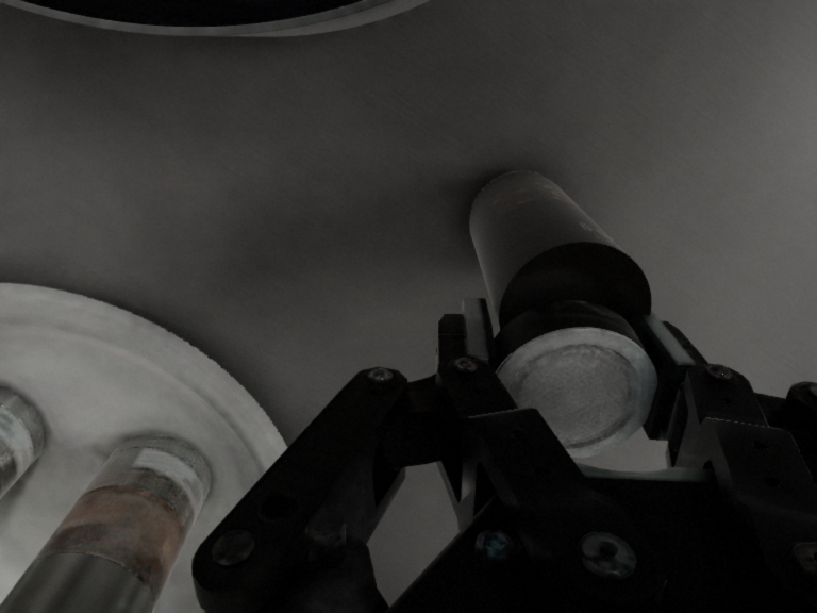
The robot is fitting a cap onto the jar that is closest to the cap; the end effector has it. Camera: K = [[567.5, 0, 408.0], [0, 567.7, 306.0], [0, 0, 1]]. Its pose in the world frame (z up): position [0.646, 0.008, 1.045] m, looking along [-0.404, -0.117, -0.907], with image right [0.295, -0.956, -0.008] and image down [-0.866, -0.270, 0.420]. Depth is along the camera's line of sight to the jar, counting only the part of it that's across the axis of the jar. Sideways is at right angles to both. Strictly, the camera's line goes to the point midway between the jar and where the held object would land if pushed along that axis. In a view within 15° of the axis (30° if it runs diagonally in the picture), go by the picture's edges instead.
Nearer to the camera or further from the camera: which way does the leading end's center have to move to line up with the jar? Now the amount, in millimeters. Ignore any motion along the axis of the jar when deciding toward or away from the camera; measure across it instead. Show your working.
Leading end at (561, 367), jar at (574, 313)
Gap along the axis ≈ 8.8 mm
Pushed straight on, it lands at (553, 351)
Its miss has a component of 24.7 px further from the camera
Scale that way ≈ 3.21 px/mm
Offset = 24.7 / 3.21 = 7.7 mm
Answer: 7.7 mm nearer
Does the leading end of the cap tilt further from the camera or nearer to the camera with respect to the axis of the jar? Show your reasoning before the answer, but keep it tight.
If it were straight, the cap would be seen about 34° from end-on
It's seen about 39° from end-on
Its rear end leans 39 - 34 = 5° further from the camera, so its leading end points nearer to the camera
Answer: Nearer
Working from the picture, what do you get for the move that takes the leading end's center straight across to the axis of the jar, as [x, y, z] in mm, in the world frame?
[12.2, -0.8, 0.0]
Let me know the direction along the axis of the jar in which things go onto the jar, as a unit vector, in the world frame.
[0.00, 0.00, -1.00]
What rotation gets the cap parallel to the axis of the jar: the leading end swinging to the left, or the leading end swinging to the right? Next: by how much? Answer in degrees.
3° left
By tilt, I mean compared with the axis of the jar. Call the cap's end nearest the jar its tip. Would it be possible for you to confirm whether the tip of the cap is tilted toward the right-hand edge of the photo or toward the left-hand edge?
It is tilted toward the right-hand edge.
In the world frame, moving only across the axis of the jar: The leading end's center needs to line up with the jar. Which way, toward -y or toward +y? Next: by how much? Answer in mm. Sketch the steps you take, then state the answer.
Move to the right ≈ 9.5 mm, along [0.73, -0.68, 0.00]
Move further from the camera ≈ -7.7 mm, along [-0.68, -0.73, 0.00]
y: 9.5 × -0.68 + -7.7 × -0.73 = -0.8 mm
Answer: 0.8 mm -y
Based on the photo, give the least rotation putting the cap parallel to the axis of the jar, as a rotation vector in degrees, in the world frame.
[-1, 5, 0]
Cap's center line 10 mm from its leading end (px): (569, 392)
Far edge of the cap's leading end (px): (589, 419)
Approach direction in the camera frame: [0.01, -0.42, 0.91]
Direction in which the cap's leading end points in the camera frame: [0.02, -0.50, 0.86]
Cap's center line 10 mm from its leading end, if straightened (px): (570, 389)
